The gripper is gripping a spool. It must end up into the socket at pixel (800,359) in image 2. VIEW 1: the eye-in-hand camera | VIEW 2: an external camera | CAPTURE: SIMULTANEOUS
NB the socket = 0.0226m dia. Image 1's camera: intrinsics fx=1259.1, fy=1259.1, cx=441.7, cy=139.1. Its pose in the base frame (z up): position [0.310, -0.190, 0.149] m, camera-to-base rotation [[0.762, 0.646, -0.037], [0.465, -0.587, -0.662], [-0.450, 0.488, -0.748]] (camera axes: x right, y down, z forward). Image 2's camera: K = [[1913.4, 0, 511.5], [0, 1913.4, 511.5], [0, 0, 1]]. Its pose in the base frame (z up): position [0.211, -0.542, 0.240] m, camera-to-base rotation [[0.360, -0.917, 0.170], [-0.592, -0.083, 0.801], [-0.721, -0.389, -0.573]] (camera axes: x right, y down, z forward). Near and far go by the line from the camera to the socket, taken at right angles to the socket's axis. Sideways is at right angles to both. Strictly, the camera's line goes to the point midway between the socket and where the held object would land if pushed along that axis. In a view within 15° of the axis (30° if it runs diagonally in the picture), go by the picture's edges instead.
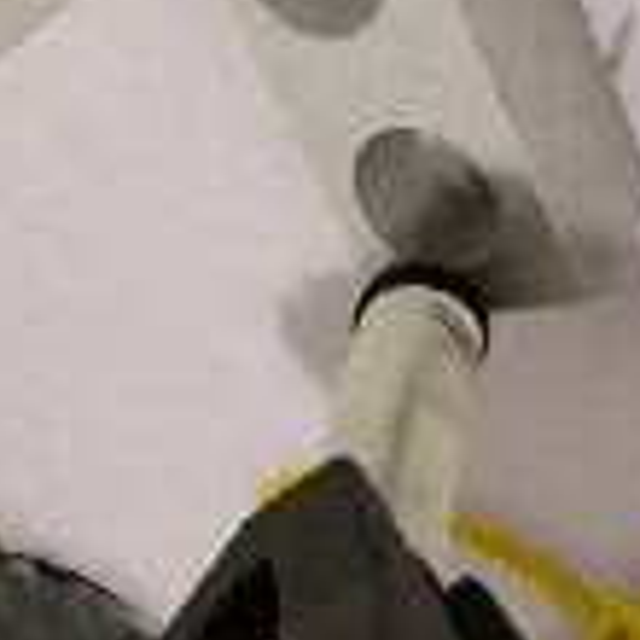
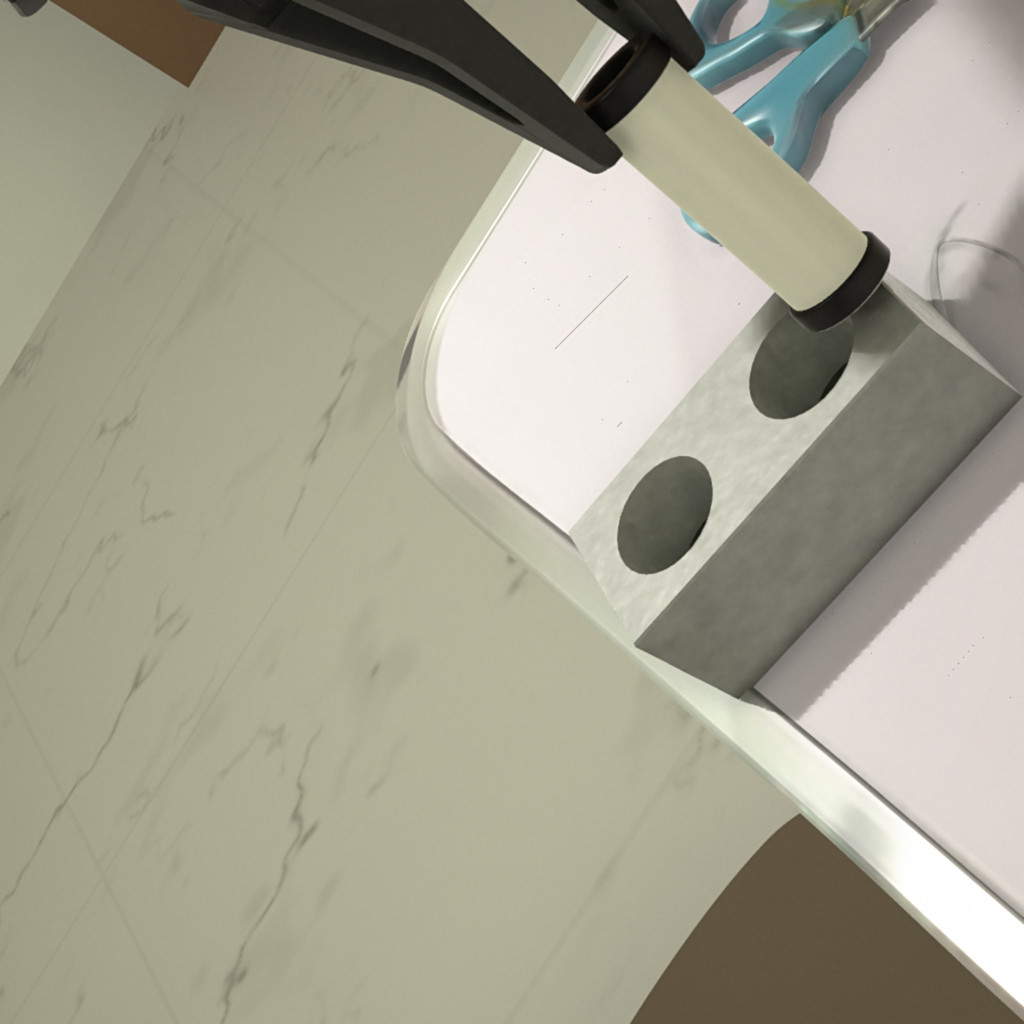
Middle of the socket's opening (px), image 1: (424, 201)
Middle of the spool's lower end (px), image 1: (424, 315)
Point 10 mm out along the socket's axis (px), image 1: (389, 242)
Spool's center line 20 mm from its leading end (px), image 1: (403, 413)
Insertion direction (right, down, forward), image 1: [0.45, -0.49, 0.75]
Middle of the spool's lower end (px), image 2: (849, 290)
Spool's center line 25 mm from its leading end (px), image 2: (743, 189)
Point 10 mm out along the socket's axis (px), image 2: (762, 333)
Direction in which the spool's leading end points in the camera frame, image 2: [0.73, 0.62, 0.30]
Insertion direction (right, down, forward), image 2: [0.72, 0.39, 0.57]
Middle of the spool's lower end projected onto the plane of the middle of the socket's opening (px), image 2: (869, 305)
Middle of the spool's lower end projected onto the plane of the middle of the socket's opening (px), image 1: (442, 293)
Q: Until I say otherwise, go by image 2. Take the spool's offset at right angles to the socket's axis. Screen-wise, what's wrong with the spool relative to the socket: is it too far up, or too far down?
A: It's too far up on the screen.
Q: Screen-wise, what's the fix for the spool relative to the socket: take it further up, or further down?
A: Take it further down on the screen.
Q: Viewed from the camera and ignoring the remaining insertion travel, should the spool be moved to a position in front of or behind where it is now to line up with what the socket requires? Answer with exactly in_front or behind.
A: behind
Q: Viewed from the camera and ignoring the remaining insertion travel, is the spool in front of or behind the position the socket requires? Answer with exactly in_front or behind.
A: in_front
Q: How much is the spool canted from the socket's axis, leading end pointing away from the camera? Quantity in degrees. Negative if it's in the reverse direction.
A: -19
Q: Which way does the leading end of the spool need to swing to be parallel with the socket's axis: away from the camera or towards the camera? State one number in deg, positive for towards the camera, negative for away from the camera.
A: -19
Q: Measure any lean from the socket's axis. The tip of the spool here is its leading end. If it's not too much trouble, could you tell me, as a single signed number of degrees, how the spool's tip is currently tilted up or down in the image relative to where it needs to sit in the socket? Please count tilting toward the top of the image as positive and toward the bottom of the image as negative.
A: -7°
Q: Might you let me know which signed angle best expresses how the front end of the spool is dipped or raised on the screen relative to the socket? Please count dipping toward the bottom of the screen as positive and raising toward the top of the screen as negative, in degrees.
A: +7°
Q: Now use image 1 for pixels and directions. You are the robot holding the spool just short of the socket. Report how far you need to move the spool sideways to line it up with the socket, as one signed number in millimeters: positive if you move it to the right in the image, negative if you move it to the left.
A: -9.8 mm
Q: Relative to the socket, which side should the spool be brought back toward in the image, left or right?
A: Left
